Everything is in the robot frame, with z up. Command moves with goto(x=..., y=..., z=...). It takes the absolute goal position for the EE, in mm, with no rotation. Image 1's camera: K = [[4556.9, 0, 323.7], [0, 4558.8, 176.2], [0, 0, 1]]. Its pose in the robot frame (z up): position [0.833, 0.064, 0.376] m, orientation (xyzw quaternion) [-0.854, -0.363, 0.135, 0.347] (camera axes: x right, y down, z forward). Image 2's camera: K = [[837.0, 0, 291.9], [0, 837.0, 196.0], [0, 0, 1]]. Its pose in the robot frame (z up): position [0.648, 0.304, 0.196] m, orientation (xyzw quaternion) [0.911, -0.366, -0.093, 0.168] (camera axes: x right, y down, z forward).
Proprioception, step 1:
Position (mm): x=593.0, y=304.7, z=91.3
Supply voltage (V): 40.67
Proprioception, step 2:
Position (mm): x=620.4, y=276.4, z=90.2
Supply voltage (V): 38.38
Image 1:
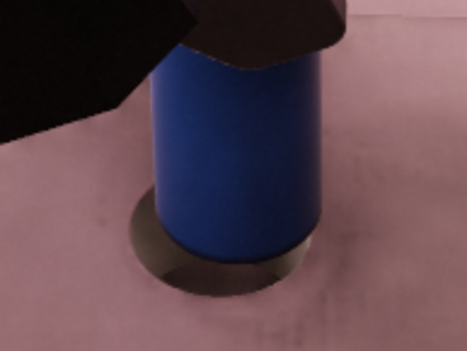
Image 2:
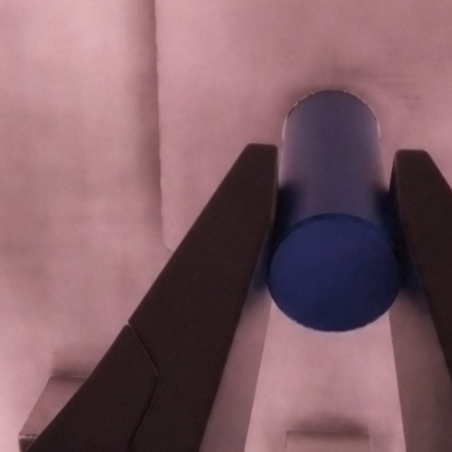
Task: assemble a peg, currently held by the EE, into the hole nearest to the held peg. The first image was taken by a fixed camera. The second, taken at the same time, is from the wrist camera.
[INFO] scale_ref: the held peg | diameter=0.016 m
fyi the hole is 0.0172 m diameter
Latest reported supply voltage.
38.38 V

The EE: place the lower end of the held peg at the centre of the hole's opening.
goto(x=619.1, y=275.1, z=86.9)

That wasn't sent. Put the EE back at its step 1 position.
goto(x=593.0, y=304.7, z=91.3)

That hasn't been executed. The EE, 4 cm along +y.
goto(x=620.4, y=316.4, z=90.2)
